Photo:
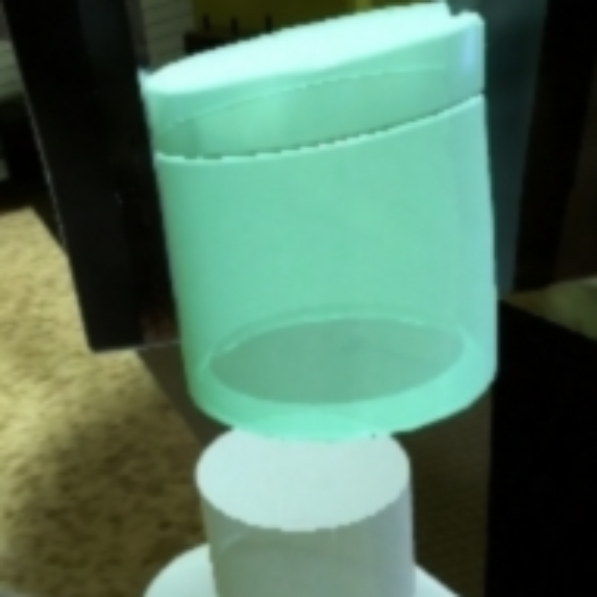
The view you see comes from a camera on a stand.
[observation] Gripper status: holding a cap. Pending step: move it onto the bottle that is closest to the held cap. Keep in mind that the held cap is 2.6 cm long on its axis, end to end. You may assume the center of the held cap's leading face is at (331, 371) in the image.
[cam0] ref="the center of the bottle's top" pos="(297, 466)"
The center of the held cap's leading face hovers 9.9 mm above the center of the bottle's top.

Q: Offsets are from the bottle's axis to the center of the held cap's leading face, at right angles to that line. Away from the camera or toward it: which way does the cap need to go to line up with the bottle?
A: away
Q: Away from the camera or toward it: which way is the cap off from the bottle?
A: toward
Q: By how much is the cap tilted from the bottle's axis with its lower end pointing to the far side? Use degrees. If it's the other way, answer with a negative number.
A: -3
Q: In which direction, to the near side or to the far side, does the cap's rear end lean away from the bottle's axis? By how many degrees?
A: Far side, 3°
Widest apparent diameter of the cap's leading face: 306 px
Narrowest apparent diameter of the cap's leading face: 126 px
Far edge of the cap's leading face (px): (323, 317)
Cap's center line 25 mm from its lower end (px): (302, 49)
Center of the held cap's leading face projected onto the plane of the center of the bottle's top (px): (339, 470)
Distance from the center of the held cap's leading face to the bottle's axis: 3.4 mm
